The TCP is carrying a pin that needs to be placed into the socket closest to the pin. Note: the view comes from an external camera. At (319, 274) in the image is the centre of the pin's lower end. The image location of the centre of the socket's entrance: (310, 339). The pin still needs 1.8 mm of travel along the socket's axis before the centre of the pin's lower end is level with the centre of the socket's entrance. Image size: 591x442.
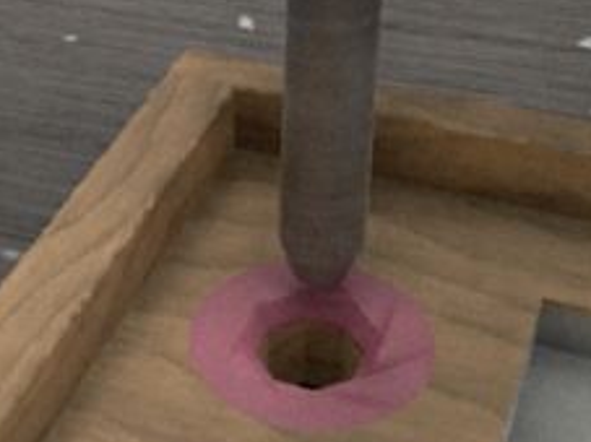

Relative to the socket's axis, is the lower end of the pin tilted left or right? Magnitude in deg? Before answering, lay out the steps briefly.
Lower end at (319, 274)
20 mm back along its center line: (330, 76)
If it were straight, that would be at (327, 95)
The difference has a component of 2.5 px right
At about 11.79 px/mm, that's 2.5 / 11.79 = 0.2 mm
Its tail end leans asin(0.2 / 20) = 1° that way, so its lower end points left
Answer: 1 deg left
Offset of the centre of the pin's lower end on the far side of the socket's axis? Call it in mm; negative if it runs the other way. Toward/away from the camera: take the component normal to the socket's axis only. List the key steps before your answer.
Lower end at (319, 274), socket at (310, 339)
Gap along the axis ≈ 1.8 mm
Pushed straight in, it lands at (319, 288)
Its miss has a component of 50.9 px to the far side
Scale that way ≈ 7.33 px/mm
Offset = 50.9 / 7.33 = 6.9 mm
Answer: 6.9
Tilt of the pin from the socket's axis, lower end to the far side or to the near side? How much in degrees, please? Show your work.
Lower end at (319, 274)
20 mm back along its center line: (330, 76)
If it were straight, that would be at (327, 95)
The difference has a component of 22.5 px to the far side
At about 6.21 px/mm, that's 22.5 / 6.21 = 3.6 mm
Its tail end leans asin(3.6 / 20) = 10° that way, so its lower end points to the near side
Answer: 10 deg to the near side
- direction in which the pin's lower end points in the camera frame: [0.03, 0.91, 0.42]
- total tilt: 10 deg
